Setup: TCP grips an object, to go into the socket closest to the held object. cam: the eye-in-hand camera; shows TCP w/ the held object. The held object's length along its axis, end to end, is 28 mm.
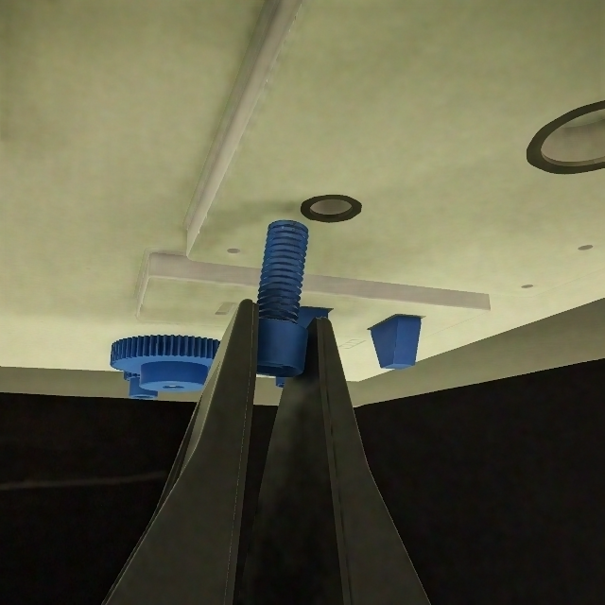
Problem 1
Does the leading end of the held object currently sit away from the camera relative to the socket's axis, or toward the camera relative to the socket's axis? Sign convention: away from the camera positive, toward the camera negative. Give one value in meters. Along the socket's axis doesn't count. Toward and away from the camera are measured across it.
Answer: -0.0039
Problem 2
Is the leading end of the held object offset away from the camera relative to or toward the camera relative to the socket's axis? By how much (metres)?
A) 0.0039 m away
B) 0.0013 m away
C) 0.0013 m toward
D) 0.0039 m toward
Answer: D
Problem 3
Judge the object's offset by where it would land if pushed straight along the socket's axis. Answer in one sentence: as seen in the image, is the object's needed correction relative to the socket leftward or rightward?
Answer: Its needed correction is rightward.
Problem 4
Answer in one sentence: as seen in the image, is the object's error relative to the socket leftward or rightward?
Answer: Its error is leftward.
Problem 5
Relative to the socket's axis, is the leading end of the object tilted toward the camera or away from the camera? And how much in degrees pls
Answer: 2° away
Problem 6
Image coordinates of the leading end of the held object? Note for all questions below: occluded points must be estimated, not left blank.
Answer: [288, 229]
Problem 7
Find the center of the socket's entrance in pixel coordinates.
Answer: [331, 209]
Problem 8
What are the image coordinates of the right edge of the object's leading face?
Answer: [309, 231]
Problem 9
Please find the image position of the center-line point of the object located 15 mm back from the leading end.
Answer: [279, 300]
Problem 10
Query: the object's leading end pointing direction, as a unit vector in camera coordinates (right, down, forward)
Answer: [0.11, -0.94, 0.31]
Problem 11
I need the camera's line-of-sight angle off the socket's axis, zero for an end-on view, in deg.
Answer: 64
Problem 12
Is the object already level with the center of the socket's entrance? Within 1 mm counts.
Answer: no
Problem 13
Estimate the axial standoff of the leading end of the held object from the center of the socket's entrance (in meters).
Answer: 0.0061
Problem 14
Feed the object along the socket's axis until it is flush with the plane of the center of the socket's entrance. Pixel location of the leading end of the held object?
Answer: [288, 201]
